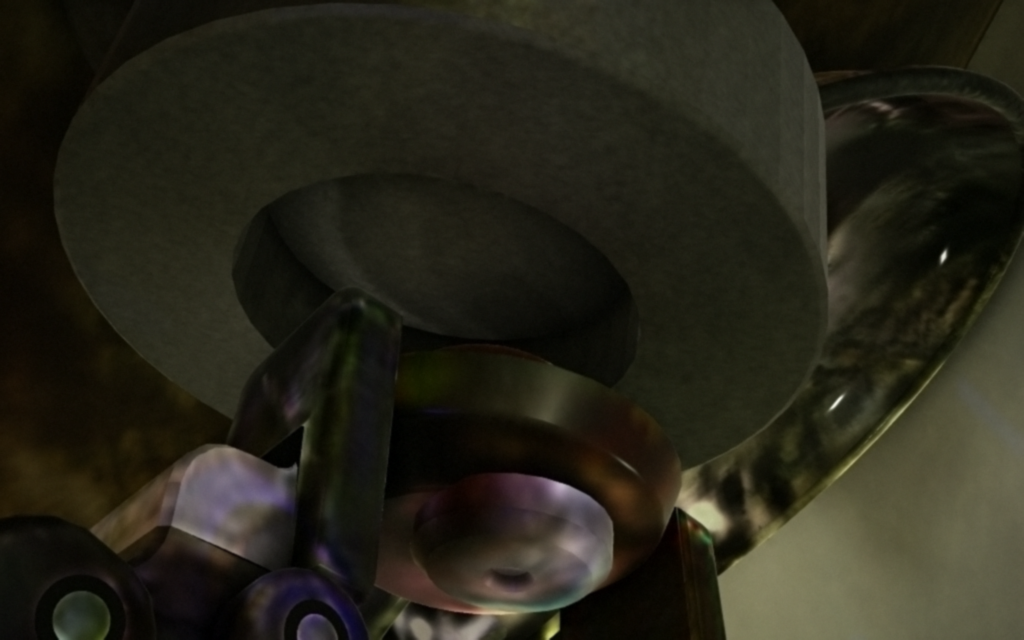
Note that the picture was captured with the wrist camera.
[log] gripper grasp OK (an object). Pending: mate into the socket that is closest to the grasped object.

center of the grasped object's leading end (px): (489, 397)
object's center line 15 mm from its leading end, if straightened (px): (469, 503)
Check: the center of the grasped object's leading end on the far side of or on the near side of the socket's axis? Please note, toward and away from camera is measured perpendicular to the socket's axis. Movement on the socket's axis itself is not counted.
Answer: far side
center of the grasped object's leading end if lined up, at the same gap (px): (423, 366)
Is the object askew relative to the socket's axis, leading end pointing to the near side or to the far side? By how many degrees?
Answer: 4 degrees to the far side
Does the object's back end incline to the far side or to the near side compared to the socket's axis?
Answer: near side
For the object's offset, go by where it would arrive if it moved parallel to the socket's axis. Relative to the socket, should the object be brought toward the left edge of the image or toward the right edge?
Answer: It should be brought toward the left edge.
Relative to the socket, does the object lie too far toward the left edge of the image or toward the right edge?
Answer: It lies too far toward the right edge.
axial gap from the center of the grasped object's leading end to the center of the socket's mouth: 8 mm
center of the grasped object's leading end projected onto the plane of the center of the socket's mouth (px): (498, 347)
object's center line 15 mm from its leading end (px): (476, 500)
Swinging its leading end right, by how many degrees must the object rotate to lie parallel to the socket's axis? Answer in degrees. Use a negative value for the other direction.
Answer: 3
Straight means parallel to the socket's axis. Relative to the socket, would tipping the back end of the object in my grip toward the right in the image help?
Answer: No
